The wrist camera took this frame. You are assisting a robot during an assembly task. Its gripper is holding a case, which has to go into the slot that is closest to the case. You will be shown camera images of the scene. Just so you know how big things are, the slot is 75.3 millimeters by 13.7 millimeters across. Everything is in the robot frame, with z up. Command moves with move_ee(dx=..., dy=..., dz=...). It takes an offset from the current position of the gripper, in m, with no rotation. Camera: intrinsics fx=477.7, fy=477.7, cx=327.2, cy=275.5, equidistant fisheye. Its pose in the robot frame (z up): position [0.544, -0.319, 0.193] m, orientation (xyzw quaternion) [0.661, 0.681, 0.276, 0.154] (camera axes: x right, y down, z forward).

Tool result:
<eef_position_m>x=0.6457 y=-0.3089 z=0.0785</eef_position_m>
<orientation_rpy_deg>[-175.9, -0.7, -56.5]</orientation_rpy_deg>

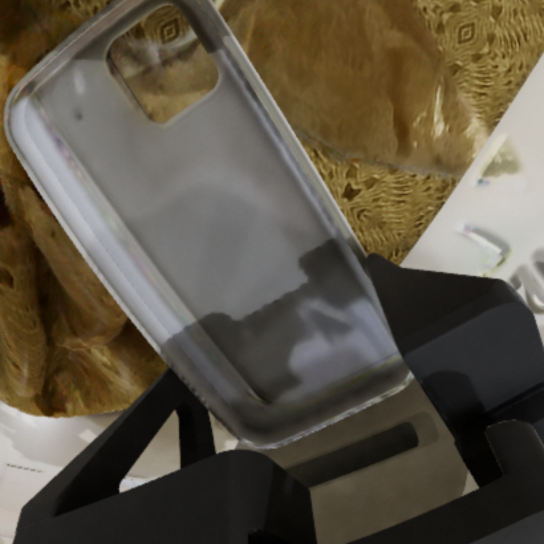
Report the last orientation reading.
[-175.9, -0.7, -56.5]

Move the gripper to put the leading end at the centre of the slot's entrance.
move_ee(dx=0.0439, dy=0.0036, dz=-0.0056)

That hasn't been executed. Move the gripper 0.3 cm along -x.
move_ee(dx=-0.0030, dy=0.0000, dz=0.0000)
